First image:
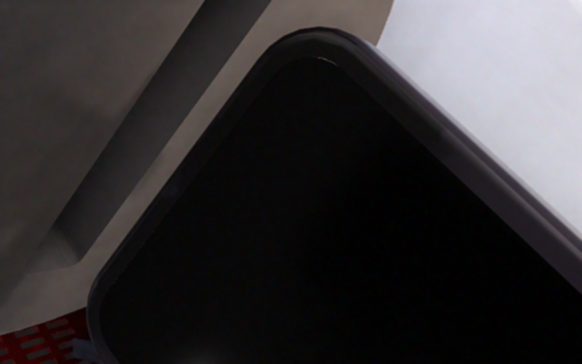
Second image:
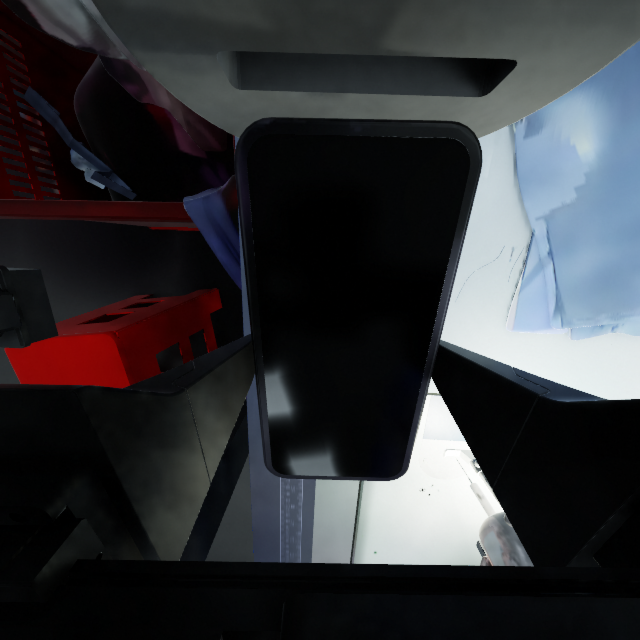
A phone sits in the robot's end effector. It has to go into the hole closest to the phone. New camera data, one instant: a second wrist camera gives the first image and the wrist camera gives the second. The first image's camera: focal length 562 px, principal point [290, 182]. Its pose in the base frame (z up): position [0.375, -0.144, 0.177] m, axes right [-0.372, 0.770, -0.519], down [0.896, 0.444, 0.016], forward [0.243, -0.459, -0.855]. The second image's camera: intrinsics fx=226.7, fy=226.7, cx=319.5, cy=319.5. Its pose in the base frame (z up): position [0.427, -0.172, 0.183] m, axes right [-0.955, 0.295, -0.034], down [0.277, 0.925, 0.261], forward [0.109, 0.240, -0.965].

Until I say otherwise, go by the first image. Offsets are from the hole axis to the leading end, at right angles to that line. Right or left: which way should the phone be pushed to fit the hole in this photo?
It should be pushed to the left.
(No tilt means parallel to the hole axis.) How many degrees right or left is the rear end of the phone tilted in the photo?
4° right.
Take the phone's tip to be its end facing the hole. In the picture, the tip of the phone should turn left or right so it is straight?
right
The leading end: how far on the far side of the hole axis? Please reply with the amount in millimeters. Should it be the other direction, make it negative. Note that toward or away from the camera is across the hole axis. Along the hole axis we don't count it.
1.4
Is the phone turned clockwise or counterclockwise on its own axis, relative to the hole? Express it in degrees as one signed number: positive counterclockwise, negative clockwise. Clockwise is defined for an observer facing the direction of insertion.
-1
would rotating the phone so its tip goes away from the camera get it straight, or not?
yes
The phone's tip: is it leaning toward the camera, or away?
toward
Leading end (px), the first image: [184, 172]
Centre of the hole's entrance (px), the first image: [147, 131]
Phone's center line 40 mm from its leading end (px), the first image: [330, 337]
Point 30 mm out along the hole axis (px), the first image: [235, 250]
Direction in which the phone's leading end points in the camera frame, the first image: [-0.67, -0.70, 0.26]
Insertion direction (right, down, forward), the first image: [-0.60, -0.72, 0.35]
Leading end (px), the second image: [358, 124]
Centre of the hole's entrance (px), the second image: [362, 76]
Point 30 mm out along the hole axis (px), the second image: [354, 188]
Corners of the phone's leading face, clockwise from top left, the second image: [250, 113], [473, 118], [453, 133], [260, 129]
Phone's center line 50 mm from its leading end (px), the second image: [348, 279]
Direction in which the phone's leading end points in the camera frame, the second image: [0.02, -0.93, -0.37]
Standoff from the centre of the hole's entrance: 11.2 mm
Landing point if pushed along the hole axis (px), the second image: [361, 80]
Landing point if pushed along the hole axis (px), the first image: [153, 132]
